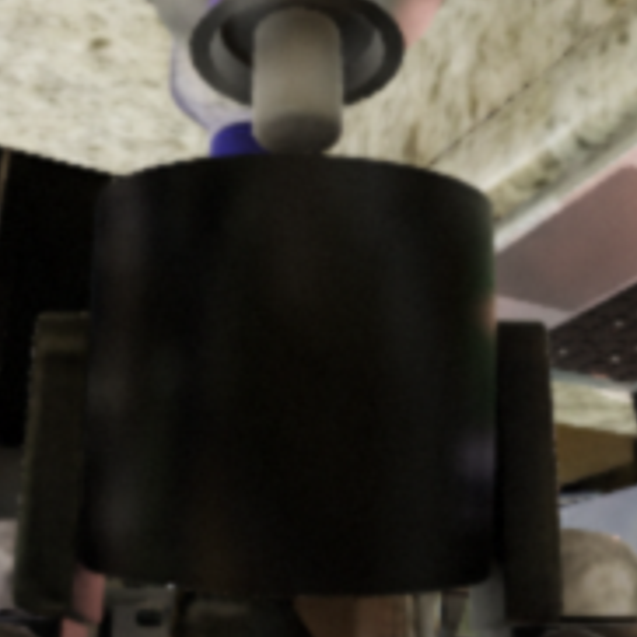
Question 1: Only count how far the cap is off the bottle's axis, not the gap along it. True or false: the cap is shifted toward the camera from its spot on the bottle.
False
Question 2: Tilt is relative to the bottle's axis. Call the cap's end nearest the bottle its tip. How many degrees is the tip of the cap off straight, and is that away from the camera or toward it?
14.4°, toward the camera
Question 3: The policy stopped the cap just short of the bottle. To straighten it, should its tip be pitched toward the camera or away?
Its tip should be pitched away from the camera.
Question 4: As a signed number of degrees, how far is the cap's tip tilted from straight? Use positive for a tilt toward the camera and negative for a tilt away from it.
+14.4°
